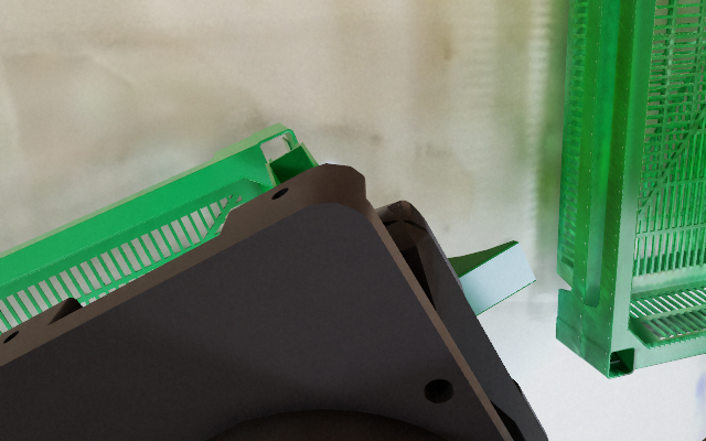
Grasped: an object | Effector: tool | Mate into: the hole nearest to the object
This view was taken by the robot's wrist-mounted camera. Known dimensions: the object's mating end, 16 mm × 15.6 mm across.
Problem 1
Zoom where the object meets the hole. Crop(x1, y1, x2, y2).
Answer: crop(240, 100, 360, 220)
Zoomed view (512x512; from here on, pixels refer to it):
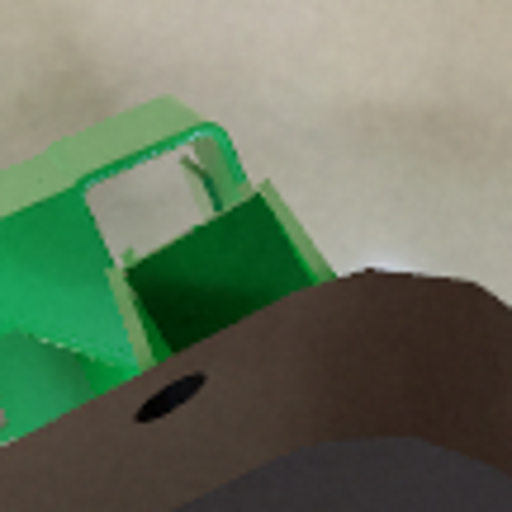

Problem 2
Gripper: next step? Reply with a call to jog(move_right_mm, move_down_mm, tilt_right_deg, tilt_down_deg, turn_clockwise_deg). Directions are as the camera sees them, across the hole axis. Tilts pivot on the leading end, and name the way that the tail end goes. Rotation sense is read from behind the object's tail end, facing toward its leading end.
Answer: jog(-1.6, -2.8, 4, -2, 7)
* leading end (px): (220, 277)
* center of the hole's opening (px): (176, 226)
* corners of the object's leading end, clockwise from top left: (119, 253), (247, 179), (319, 301), (194, 374)
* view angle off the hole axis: 14°
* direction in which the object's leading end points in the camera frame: [-0.21, -0.31, 0.93]
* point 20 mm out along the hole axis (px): (210, 258)
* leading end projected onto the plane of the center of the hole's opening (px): (191, 250)
